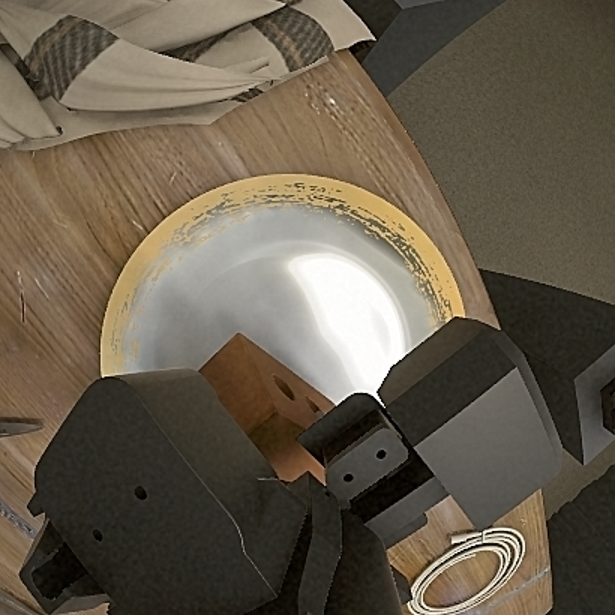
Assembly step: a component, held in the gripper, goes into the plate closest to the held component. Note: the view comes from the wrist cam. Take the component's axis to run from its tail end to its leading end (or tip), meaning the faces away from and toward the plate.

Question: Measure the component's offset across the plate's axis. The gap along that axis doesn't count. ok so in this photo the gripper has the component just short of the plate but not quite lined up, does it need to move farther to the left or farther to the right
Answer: farther to the right
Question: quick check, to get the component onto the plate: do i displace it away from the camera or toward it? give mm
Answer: away from the camera, 5 mm
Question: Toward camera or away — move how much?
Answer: 5 mm away from the camera.
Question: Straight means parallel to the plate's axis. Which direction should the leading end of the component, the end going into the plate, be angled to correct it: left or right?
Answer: right
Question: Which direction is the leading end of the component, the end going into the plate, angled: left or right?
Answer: left
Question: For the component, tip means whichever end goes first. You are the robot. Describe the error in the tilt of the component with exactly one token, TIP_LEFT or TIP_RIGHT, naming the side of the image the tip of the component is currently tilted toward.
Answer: TIP_LEFT
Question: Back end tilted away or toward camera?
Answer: away
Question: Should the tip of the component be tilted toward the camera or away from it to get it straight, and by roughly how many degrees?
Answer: Away from the camera, 27°
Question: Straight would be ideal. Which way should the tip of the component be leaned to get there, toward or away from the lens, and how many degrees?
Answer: Away from the lens, 27°
